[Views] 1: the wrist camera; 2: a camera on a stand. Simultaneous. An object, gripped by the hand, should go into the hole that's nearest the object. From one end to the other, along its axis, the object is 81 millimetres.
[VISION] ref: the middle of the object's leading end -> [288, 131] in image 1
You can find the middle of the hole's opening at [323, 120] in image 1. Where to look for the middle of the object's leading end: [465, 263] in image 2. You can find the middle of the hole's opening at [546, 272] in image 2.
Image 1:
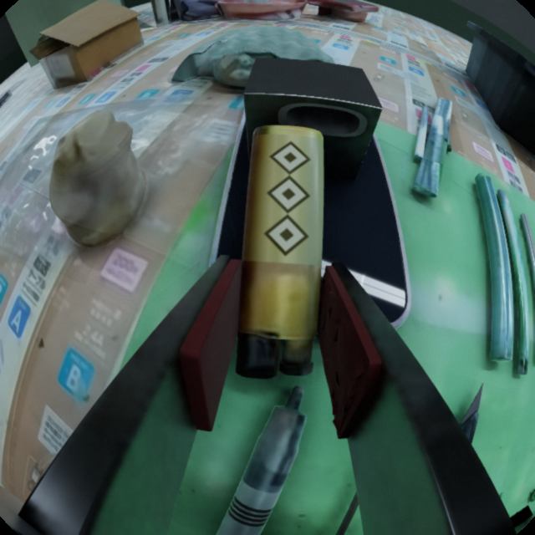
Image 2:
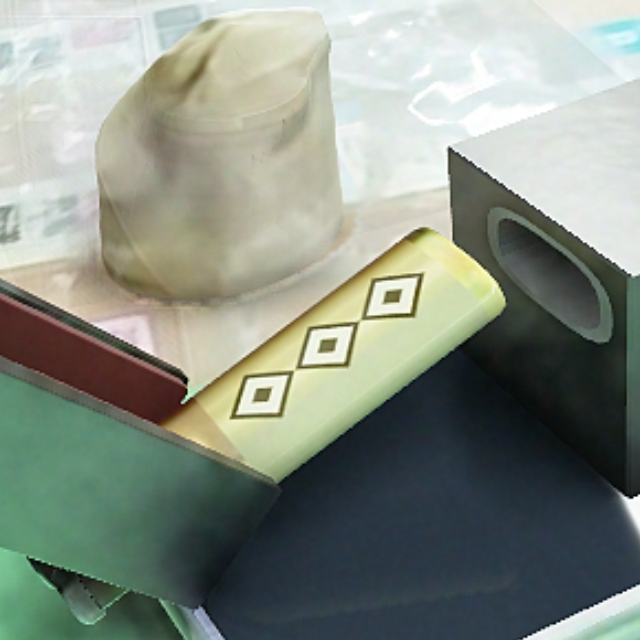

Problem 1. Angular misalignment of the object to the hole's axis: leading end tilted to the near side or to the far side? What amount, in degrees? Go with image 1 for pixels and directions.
19 degrees to the near side

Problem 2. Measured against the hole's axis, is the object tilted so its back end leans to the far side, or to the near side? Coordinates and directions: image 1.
far side

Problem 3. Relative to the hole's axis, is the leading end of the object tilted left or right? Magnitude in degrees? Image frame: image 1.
2 degrees right

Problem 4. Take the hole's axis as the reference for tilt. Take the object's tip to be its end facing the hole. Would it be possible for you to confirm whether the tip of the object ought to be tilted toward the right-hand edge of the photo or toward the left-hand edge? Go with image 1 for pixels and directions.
It ought to be tilted toward the left-hand edge.

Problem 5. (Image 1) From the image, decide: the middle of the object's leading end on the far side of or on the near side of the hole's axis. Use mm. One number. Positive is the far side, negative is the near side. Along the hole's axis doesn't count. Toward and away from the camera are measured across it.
0.1

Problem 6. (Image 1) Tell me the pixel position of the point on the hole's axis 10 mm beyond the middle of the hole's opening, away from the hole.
[325, 136]

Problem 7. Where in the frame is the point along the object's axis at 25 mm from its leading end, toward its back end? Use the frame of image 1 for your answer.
[285, 197]

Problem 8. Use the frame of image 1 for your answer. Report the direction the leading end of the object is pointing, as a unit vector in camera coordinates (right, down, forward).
[0.06, -1.00, 0.05]

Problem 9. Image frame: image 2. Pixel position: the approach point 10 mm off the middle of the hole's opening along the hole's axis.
[489, 295]

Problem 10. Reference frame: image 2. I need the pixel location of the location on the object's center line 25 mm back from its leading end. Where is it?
[338, 359]

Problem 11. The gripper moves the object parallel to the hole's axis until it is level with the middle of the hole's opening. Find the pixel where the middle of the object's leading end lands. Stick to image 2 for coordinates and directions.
[502, 249]

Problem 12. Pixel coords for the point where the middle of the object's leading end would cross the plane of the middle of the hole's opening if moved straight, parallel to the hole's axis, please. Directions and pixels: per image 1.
[288, 121]

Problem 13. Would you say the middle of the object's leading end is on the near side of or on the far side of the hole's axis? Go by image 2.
far side

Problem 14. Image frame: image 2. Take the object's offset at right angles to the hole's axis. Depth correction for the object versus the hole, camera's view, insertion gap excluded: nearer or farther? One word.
nearer
